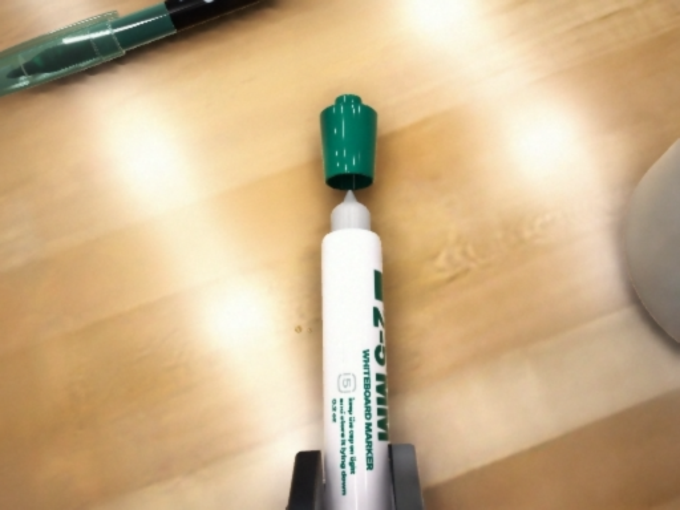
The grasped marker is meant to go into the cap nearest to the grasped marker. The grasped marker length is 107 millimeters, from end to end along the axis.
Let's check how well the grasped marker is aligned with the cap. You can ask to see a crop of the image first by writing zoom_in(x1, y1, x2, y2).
zoom_in(240, 120, 470, 350)
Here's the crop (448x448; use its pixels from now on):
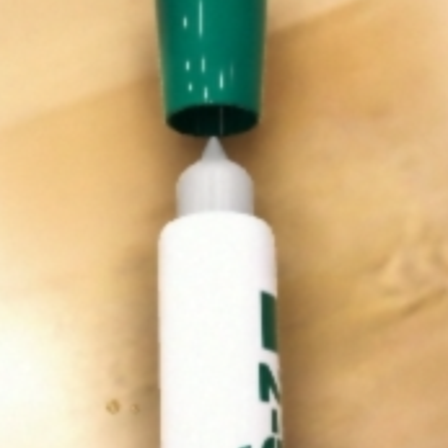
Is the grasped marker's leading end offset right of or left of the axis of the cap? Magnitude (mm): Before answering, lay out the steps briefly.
Leading end at (213, 138), cap at (212, 121)
Gap along the axis ≈ 2.1 mm
Pushed straight in, it lands at (213, 125)
Its miss has a component of 0.2 px right
Scale that way ≈ 6.43 px/mm
Offset = 0.2 / 6.43 = 0.0 mm
So: 0.0 mm
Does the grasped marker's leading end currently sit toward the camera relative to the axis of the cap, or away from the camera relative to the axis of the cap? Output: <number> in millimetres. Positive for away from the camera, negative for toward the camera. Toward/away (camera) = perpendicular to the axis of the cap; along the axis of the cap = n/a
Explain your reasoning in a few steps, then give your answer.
Leading end at (213, 138), cap at (212, 121)
Gap along the axis ≈ 2.1 mm
Pushed straight in, it lands at (213, 125)
Its miss has a component of 4.2 px away from the camera
Scale that way ≈ 2.35 px/mm
Offset = 4.2 / 2.35 = 1.8 mm
So: 1.8
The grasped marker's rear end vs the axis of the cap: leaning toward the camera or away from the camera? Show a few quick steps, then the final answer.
If it were straight, the grasped marker would be seen about 69° from end-on
It's seen about 67° from end-on
Its rear end leans 69 - 67 = 2° toward the camera, so its leading end points away from the camera
So: toward
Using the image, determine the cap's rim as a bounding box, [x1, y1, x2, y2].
[168, 104, 257, 136]
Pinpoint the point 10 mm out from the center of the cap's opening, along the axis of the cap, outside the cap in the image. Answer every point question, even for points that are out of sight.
(213, 181)
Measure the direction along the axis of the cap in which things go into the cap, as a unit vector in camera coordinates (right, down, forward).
[-0.01, -0.96, 0.26]
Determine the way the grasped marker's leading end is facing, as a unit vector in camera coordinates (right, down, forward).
[-0.02, -0.95, 0.31]
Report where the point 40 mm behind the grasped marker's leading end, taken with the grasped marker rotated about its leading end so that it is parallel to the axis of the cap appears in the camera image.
(217, 390)
